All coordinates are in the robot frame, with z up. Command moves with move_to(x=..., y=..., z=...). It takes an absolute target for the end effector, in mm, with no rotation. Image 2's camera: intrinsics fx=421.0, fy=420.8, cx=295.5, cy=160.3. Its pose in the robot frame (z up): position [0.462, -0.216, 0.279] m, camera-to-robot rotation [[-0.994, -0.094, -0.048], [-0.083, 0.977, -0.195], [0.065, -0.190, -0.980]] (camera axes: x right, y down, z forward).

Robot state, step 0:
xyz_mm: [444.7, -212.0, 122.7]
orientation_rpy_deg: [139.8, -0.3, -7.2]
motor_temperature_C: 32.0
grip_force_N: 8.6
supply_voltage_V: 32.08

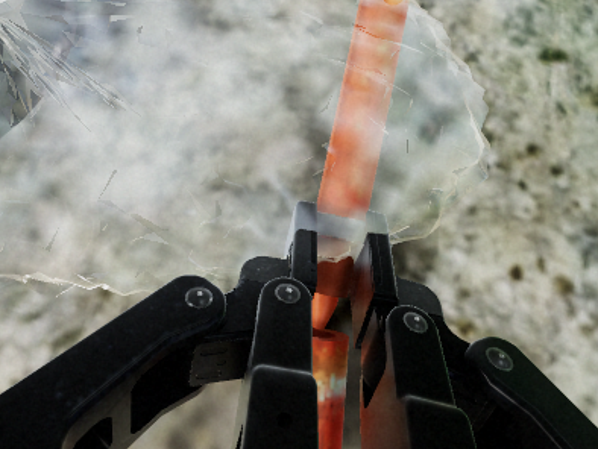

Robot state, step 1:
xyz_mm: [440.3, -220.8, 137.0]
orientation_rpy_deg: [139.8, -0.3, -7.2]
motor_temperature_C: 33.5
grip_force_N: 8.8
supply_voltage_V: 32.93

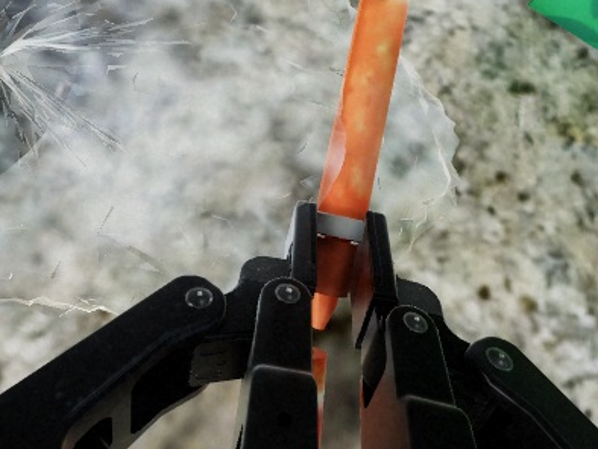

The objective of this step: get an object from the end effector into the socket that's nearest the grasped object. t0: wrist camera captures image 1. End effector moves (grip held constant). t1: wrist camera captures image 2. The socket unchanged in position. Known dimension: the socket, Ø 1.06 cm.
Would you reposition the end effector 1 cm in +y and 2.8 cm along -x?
move_to(x=412.3, y=-210.8, z=137.0)
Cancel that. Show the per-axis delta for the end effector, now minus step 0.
[-4.4, -8.8, 14.3]
